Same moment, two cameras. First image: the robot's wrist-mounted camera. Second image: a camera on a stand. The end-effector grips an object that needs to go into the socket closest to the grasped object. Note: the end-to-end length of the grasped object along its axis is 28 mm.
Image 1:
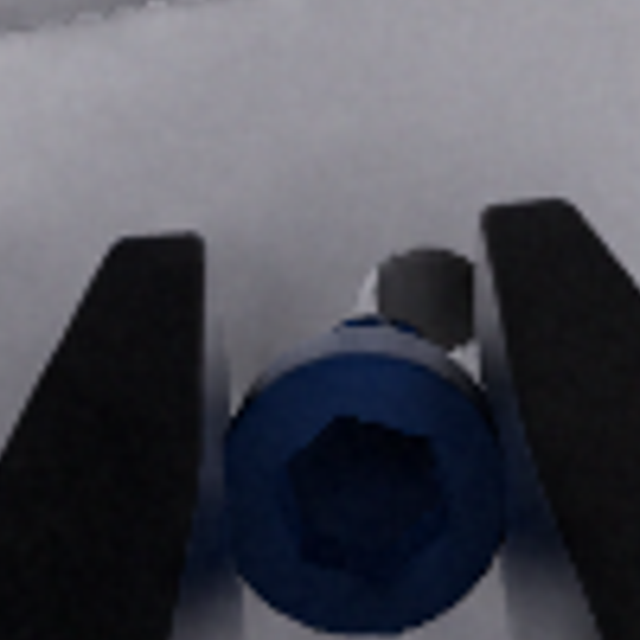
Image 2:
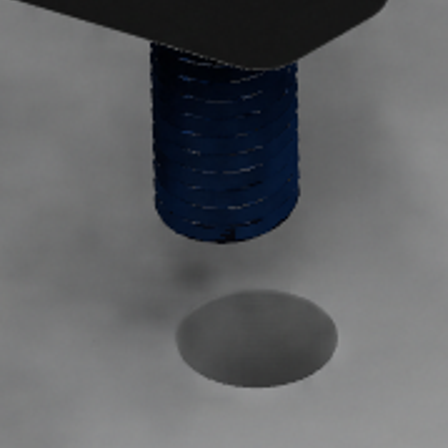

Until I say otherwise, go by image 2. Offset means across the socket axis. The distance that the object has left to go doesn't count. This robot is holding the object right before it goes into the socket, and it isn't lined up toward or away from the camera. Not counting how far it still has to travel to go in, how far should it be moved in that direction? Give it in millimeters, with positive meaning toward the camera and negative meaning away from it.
+3 mm
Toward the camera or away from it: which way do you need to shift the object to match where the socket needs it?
Toward
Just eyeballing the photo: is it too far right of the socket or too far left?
It's too far left.
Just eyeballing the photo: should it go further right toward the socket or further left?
It should go further right.
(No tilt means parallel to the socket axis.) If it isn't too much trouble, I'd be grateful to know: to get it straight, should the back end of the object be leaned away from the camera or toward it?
Away
